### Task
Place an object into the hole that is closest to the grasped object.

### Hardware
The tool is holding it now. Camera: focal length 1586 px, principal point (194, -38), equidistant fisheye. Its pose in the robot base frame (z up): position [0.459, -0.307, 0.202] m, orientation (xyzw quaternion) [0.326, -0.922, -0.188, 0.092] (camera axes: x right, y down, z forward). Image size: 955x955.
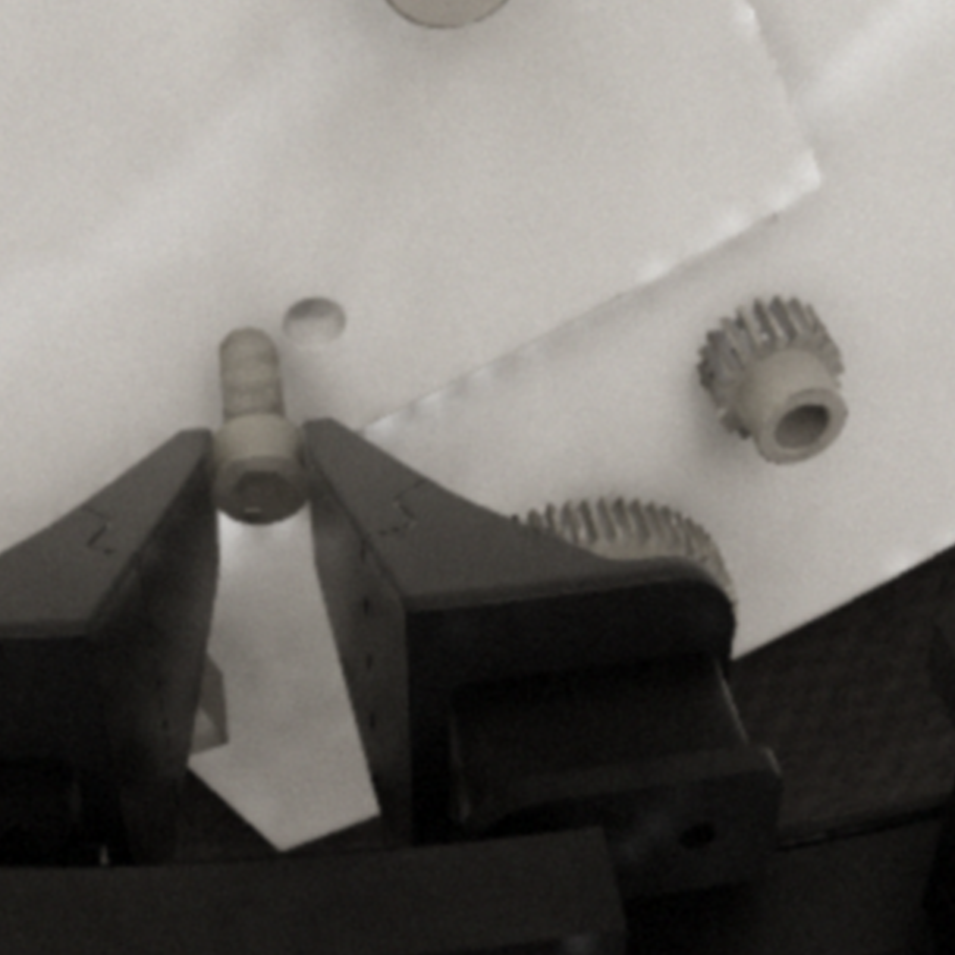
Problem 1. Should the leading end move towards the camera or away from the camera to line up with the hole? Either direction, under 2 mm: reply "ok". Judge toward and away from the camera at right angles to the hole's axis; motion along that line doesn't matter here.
away

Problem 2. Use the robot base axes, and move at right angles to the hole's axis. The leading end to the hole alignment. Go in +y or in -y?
-y

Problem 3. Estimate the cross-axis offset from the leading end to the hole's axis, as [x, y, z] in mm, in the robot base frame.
[-8.6, -5.5, 0.0]

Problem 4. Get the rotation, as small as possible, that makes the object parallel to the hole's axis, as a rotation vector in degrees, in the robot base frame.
[1, 0, 0]

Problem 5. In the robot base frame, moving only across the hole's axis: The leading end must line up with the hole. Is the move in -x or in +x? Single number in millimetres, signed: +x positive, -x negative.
-9

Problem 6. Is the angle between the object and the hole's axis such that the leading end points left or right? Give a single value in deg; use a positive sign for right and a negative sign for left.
1

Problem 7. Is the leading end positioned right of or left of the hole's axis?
left
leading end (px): (247, 350)
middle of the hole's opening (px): (314, 323)
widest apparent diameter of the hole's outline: 62 px
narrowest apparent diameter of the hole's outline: 49 px
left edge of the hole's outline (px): (283, 328)
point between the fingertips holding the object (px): (268, 446)
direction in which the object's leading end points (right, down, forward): [-0.04, -0.42, 0.91]
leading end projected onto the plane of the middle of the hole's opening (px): (244, 319)
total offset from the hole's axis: 10 mm
